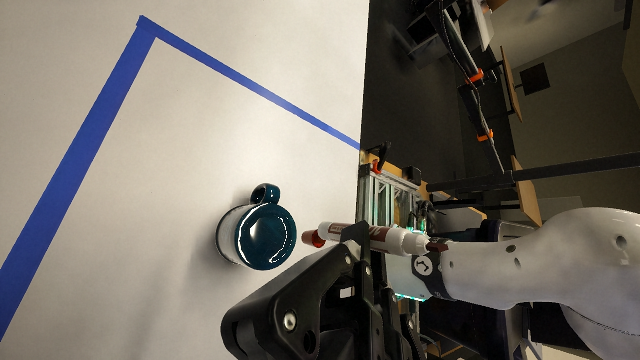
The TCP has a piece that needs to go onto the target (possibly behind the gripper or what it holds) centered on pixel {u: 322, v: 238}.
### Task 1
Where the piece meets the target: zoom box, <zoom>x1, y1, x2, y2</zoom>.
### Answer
<zoom>280, 190, 380, 290</zoom>
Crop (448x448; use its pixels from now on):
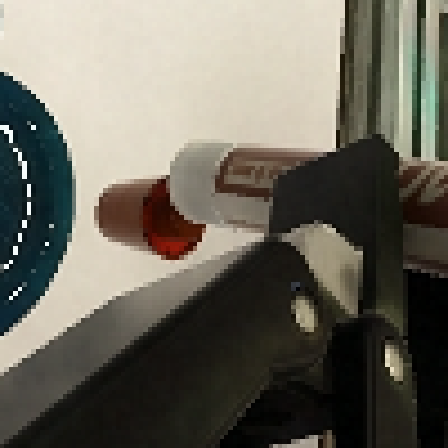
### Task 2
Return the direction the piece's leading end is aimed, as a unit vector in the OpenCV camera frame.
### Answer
[-0.54, 0.12, 0.83]
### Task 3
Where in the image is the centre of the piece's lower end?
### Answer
(201, 180)
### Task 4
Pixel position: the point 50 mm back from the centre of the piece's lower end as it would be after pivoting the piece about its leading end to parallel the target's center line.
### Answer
(379, 185)
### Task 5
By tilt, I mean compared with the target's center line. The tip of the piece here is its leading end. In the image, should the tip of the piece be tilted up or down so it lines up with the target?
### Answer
down
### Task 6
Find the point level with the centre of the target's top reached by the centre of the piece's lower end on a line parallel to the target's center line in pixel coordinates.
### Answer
(193, 180)
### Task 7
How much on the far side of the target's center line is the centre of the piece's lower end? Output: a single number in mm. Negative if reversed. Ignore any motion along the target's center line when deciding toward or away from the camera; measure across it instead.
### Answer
0.2
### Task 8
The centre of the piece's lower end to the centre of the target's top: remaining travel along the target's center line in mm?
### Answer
3.1 mm
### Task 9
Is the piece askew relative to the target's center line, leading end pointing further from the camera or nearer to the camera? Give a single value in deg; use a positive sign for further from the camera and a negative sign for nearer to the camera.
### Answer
5
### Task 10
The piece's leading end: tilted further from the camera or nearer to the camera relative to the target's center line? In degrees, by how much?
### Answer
further, 5°
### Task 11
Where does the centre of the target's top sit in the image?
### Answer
(190, 218)
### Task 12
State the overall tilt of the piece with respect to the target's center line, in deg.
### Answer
7°
